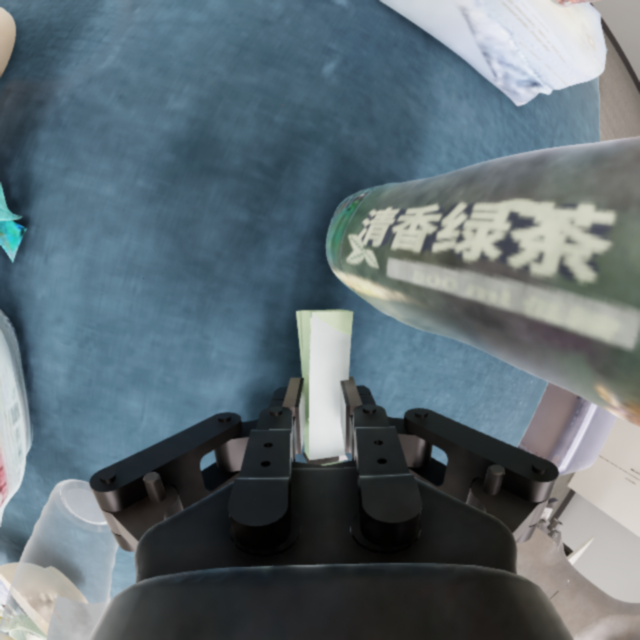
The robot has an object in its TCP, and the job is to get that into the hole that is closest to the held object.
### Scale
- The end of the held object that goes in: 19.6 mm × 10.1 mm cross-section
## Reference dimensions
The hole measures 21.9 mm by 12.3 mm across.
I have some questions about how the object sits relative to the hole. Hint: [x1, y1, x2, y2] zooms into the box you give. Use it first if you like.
[240, 320, 420, 500]
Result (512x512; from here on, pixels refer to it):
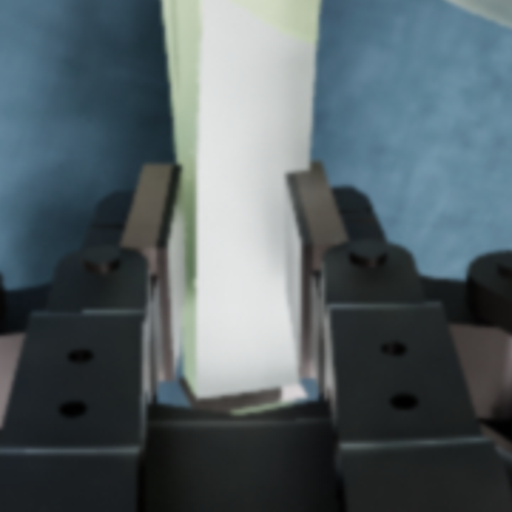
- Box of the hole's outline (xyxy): [177, 359, 307, 417]
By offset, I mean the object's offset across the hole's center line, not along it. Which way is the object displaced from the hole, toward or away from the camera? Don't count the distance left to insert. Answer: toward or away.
toward
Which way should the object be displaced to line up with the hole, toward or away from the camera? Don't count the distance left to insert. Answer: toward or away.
away
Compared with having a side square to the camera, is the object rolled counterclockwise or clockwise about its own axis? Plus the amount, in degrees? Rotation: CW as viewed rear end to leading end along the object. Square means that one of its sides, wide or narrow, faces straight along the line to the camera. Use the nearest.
16° counterclockwise
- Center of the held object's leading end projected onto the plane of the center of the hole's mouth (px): [240, 395]
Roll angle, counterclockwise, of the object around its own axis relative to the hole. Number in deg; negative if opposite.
-2
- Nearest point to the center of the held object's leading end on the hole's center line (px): [242, 373]
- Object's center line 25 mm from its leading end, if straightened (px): [244, 267]
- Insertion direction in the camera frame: [-0.02, 0.97, 0.24]
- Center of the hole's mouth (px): [241, 387]
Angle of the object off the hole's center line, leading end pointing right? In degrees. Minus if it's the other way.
1
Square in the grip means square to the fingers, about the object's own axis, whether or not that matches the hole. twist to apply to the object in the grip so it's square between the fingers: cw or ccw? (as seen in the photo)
cw
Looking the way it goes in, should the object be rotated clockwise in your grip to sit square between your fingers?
Yes
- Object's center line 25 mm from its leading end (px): [243, 259]
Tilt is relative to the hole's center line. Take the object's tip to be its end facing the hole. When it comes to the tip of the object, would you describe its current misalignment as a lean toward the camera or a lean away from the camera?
Toward
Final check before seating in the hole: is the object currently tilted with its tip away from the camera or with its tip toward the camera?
It is tilted with its tip 7° toward the camera.
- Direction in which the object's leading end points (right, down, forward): [-0.01, 0.99, 0.12]
